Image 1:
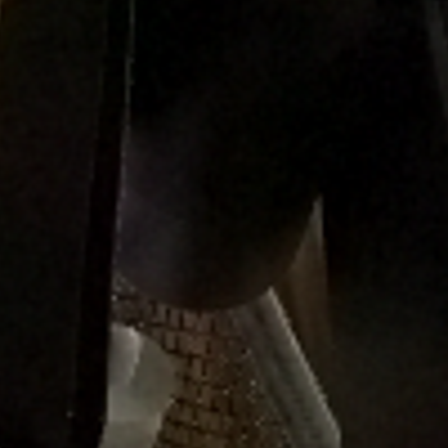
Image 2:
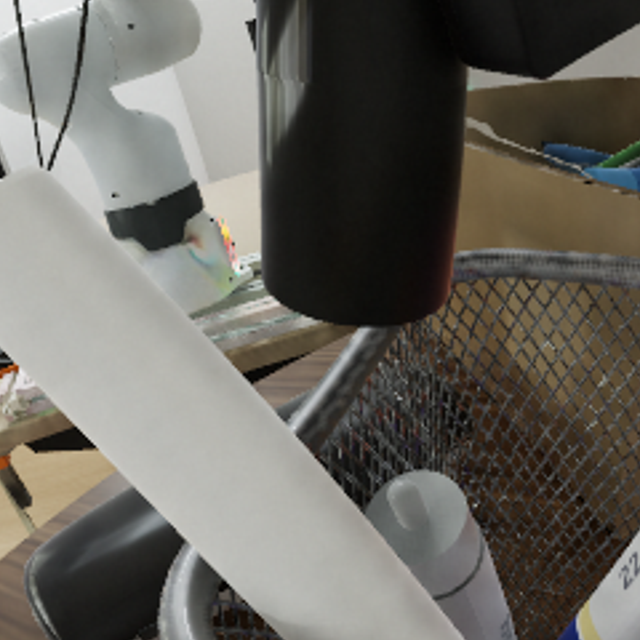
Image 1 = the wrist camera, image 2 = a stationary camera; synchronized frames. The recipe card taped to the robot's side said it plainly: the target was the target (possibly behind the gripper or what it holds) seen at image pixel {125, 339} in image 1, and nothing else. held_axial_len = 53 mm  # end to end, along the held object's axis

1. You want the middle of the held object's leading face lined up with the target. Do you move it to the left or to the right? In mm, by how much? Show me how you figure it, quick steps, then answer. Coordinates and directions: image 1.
Lower end at (201, 213), target at (125, 339)
Gap along the axis ≈ 28.1 mm
Pushed straight on, it lands at (128, 319)
Its miss has a component of 1.9 px to the right
Scale that way ≈ 9.01 px/mm
Offset = 1.9 / 9.01 = 0.2 mm
So: Left, 0.2 mm
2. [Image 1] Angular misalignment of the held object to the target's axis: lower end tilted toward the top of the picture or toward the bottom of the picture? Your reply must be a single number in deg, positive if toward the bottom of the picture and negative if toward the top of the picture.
-5
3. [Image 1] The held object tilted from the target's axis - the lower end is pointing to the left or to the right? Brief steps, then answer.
Lower end at (201, 213)
30 mm back along its center line: (231, 56)
If it were straight, that would be at (324, 31)
The difference has a component of 90.9 px to the left
At about 14.11 px/mm, that's 90.9 / 14.11 = 6.4 mm
Its tail end leans asin(6.4 / 30) = 12° that way, so its lower end points to the right
So: Right
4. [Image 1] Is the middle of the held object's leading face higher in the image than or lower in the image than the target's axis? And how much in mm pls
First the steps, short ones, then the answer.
Lower end at (201, 213), target at (125, 339)
Gap along the axis ≈ 28.1 mm
Pushed straight on, it lands at (128, 319)
Its miss has a component of 19.8 px toward the top of the picture
Scale that way ≈ 8.55 px/mm
Offset = 19.8 / 8.55 = 2.3 mm
So: Higher, 2.3 mm
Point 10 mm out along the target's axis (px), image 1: (148, 307)
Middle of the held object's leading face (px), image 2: (355, 278)
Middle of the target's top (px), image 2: (402, 484)
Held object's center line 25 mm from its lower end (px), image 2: (361, 21)
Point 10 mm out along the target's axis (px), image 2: (395, 417)
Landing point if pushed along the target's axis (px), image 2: (388, 493)
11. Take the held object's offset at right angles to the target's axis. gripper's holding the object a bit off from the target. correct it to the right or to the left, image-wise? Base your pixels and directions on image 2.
to the right
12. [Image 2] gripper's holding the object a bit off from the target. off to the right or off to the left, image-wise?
to the left
